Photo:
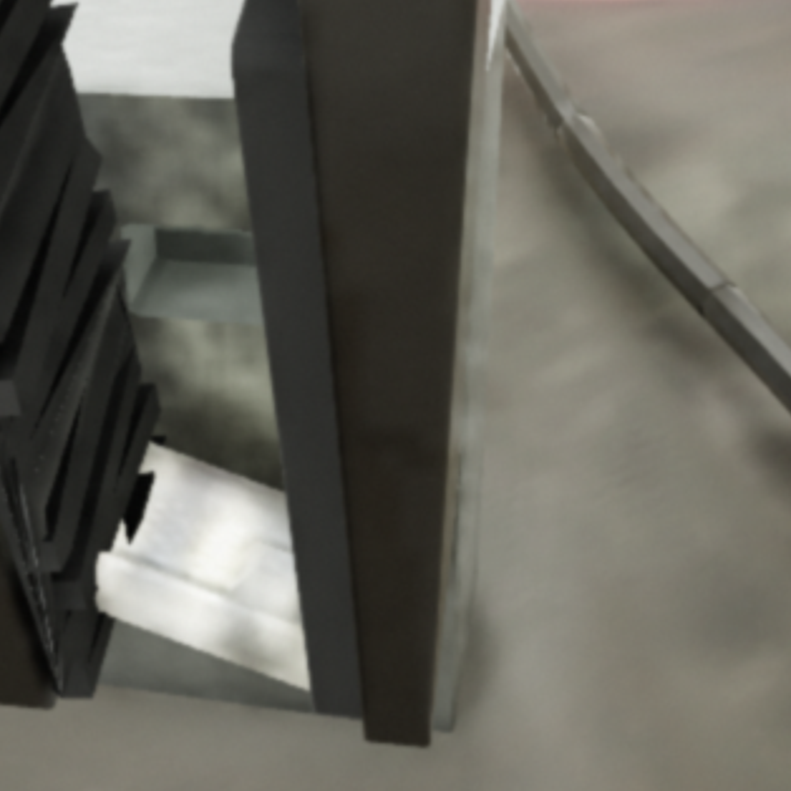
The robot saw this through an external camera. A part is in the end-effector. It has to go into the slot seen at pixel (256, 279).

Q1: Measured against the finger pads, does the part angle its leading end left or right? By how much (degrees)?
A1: 0 degrees
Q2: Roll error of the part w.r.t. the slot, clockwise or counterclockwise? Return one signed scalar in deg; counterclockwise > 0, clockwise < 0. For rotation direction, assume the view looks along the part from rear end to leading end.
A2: -21
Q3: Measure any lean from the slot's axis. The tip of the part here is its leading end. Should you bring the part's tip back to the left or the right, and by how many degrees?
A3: The right, 2°
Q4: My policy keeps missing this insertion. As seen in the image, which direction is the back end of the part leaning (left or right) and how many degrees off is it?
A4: Right, 2 degrees
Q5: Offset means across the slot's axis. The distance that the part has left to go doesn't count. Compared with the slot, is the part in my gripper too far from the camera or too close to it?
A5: It's too far from the camera.
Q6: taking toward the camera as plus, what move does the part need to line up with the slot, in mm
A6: +10.8 mm
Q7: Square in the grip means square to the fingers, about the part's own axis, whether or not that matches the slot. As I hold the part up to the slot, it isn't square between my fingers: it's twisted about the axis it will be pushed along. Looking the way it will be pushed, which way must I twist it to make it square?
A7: Counterclockwise
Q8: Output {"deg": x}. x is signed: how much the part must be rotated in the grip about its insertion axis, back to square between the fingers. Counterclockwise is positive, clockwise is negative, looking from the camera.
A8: {"deg": 22}
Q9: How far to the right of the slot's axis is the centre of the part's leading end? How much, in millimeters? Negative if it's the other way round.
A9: 4.4
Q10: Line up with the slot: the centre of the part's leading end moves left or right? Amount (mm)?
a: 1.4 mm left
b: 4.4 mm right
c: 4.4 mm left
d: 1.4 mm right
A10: c
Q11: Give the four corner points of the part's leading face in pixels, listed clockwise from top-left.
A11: x=144, y=431, x=366, y=515, x=342, y=561, x=126, y=479
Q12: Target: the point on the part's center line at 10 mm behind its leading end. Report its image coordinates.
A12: x=215, y=598
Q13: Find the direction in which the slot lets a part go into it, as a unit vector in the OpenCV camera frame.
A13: [0.26, -0.57, 0.78]
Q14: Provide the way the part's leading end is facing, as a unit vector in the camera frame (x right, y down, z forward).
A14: [0.23, -0.58, 0.78]
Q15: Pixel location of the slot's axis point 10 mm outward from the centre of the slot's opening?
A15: x=223, y=361
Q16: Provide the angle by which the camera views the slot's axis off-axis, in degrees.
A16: 34
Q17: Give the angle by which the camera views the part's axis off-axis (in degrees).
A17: 41
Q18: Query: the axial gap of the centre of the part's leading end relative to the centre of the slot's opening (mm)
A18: 9.2
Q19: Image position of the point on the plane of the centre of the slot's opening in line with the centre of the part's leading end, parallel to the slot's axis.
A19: x=271, y=417
